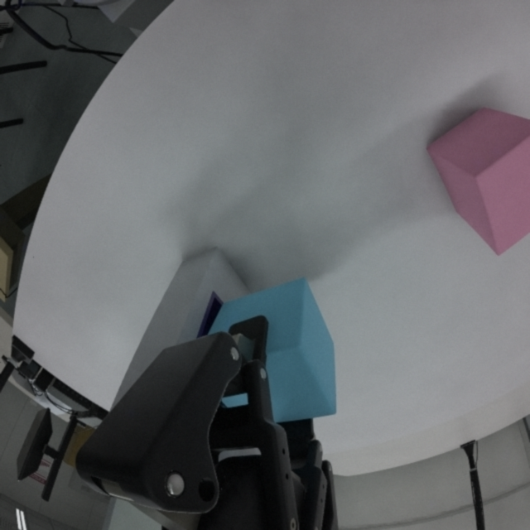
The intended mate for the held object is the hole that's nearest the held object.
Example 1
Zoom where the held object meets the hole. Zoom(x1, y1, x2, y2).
zoom(120, 260, 350, 490)
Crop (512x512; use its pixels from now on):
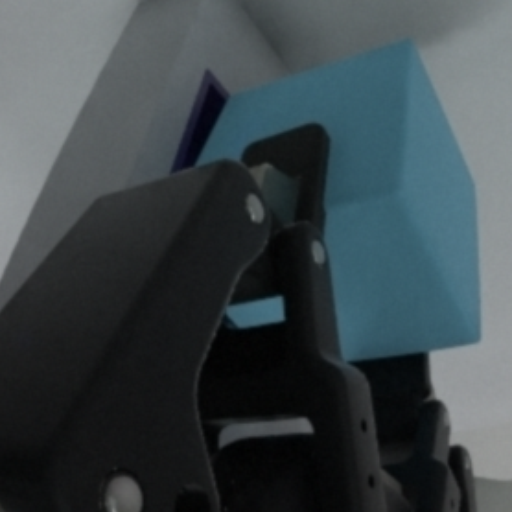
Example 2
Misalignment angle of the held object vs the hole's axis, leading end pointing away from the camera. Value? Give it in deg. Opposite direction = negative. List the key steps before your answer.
If it were straight, the held object would be seen about 57° from end-on
It's seen about 58° from end-on
Its tail end leans 58 - 57 = 1° further from the camera, so its leading end points nearer to the camera
Answer: -1
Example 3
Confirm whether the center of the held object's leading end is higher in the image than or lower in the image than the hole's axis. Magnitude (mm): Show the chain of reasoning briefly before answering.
Leading end at (250, 230), hole at (244, 217)
Gap along the axis ≈ 4.7 mm
Pushed straight in, it lands at (237, 232)
Its miss has a component of 13.8 px toward the bottom of the picture
Scale that way ≈ 3.26 px/mm
Offset = 13.8 / 3.26 = 4.2 mm
Answer: lower, 4.2 mm
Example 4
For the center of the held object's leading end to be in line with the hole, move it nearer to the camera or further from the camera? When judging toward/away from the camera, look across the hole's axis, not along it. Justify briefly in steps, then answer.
Leading end at (250, 230), hole at (244, 217)
Gap along the axis ≈ 4.7 mm
Pushed straight in, it lands at (237, 232)
Its miss has a component of 9.4 px nearer to the camera
Scale that way ≈ 1.82 px/mm
Offset = 9.4 / 1.82 = 5.2 mm
Answer: further
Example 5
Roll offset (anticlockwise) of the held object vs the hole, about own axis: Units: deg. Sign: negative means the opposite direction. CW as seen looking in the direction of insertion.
-11
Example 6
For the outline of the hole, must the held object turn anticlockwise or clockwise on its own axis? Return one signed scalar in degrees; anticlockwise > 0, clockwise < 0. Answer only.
11
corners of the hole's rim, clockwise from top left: (210, 81), (304, 191), (281, 346), (154, 253)
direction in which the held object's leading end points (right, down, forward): [-0.89, 0.32, 0.33]
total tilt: 1°
